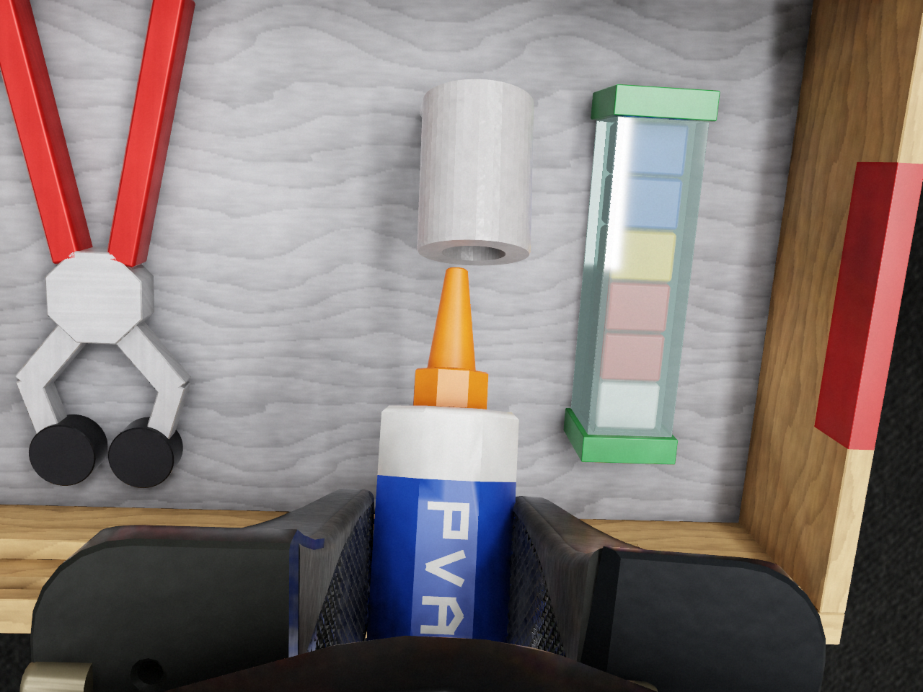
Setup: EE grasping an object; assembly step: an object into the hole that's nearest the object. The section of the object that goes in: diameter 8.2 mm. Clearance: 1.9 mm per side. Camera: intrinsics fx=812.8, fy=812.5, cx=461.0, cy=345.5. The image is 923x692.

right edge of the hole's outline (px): [505, 254]
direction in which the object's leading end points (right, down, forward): [0.05, -0.99, 0.13]
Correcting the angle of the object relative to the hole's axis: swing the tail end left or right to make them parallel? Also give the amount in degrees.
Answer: right, 1 deg
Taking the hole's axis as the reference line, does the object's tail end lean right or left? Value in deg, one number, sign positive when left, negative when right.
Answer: 1
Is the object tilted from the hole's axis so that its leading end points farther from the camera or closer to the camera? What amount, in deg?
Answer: farther, 1 deg
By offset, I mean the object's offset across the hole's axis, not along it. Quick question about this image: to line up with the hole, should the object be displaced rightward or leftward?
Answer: It should be displaced rightward.
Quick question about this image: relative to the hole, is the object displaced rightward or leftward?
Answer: It's displaced leftward.
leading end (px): [456, 269]
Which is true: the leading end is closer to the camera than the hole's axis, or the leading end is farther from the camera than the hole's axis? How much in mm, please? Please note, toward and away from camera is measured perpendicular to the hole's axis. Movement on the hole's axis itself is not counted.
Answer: closer, 1.6 mm
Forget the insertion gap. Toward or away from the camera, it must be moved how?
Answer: Away from the camera
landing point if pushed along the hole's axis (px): [457, 251]
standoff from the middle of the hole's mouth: 3.4 mm
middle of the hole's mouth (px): [473, 253]
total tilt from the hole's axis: 1 deg
